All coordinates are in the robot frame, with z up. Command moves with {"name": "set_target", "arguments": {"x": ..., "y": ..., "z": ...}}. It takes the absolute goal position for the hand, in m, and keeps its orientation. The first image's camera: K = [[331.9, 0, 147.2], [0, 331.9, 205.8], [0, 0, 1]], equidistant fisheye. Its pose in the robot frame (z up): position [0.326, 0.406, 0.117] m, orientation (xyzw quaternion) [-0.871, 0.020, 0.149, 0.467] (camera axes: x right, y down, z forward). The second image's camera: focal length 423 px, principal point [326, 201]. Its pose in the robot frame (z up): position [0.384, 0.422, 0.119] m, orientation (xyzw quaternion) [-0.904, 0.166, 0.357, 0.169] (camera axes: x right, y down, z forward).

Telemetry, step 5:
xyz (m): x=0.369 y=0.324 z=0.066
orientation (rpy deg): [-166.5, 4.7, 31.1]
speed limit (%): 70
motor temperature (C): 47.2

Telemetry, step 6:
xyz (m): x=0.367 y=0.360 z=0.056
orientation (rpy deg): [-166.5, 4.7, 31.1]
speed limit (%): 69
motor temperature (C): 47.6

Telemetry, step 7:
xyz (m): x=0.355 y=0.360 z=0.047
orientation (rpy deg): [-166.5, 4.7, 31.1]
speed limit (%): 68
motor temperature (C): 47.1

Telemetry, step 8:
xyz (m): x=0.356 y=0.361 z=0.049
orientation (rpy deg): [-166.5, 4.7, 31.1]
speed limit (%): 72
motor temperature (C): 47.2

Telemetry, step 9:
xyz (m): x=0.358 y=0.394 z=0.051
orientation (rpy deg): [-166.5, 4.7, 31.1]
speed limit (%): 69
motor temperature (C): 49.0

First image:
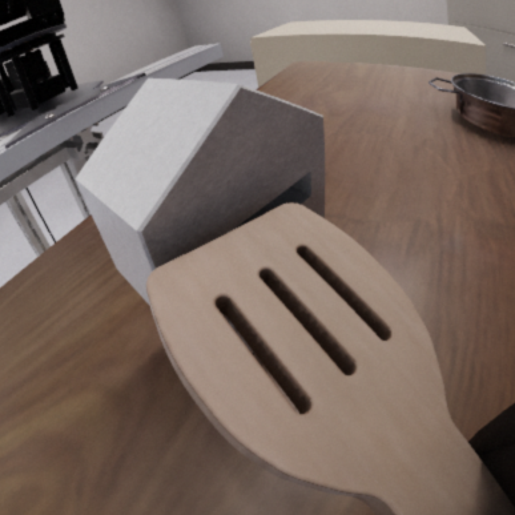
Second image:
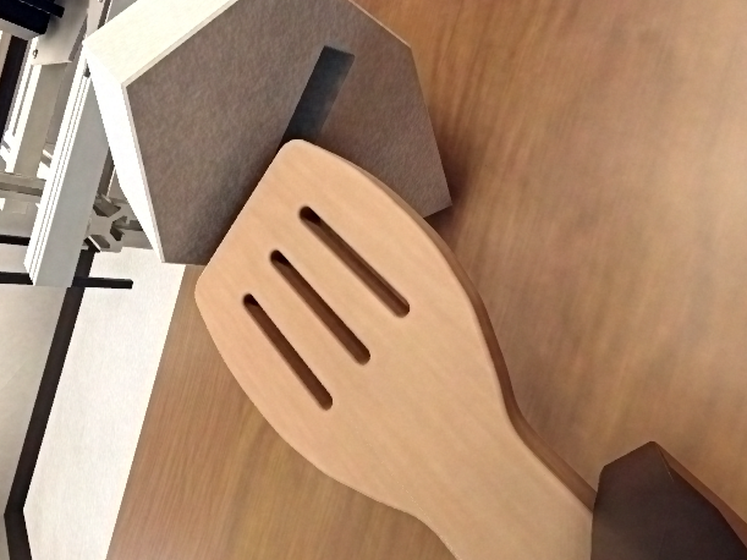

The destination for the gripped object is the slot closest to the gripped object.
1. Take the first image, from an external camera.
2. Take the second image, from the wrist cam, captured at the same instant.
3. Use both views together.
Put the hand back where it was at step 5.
{"name": "set_target", "arguments": {"x": 0.369, "y": 0.324, "z": 0.066}}
